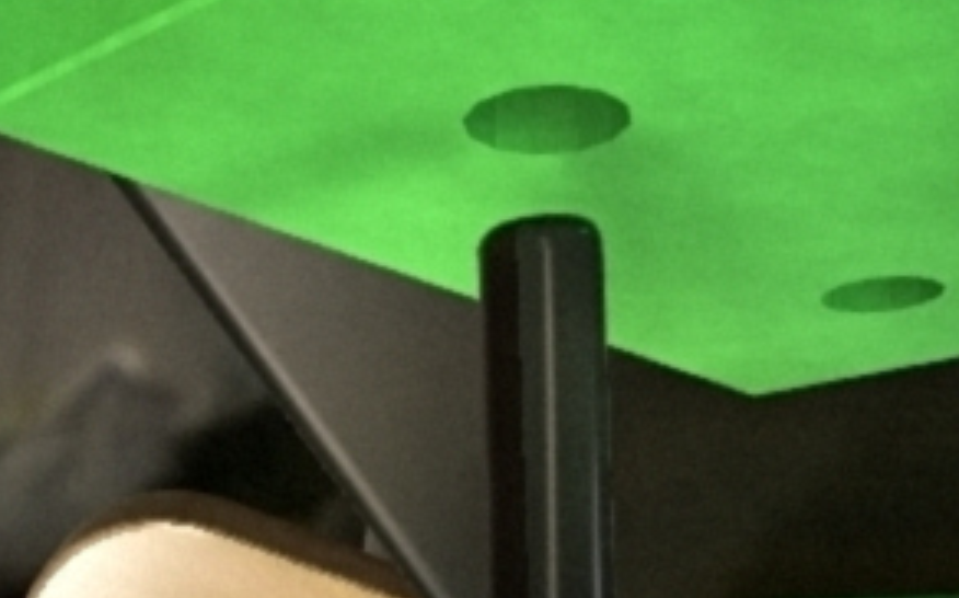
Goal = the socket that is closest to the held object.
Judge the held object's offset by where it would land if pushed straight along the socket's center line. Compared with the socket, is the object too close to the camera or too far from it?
Too close

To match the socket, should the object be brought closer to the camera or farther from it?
Farther

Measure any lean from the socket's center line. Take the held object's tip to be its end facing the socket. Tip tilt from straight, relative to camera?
9° toward the camera.

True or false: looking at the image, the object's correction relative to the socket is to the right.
True

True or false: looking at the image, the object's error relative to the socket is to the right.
False

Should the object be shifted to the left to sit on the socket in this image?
No
